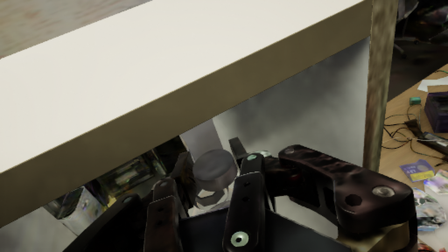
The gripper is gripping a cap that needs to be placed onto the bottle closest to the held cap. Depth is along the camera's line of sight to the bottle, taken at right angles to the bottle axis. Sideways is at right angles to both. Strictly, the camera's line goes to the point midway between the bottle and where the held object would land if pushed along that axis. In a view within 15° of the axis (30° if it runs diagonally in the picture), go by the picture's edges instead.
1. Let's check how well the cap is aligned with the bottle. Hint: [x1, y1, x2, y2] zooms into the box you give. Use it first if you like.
[160, 140, 260, 240]
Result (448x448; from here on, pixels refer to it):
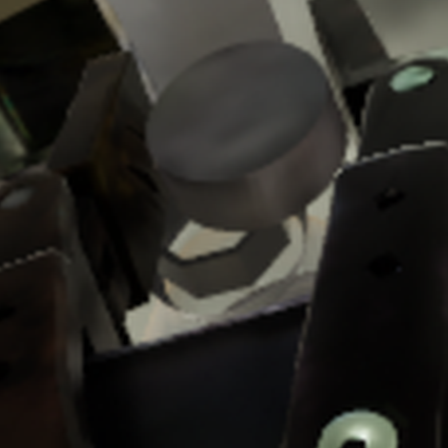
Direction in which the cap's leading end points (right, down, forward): [0.29, 0.78, 0.56]
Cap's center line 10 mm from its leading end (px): (237, 110)
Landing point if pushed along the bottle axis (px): (270, 183)
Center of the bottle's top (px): (207, 205)
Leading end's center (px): (258, 156)
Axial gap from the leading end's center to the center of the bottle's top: 6 mm
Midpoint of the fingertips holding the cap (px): (240, 77)

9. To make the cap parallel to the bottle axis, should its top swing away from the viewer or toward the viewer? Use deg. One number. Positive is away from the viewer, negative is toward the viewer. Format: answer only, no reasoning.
-0.3
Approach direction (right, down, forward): [0.28, 0.78, 0.56]

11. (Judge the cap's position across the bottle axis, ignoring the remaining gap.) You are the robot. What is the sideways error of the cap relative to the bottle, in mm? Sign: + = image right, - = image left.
+10 mm

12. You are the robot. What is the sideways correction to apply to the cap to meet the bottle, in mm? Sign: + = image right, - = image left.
-10 mm
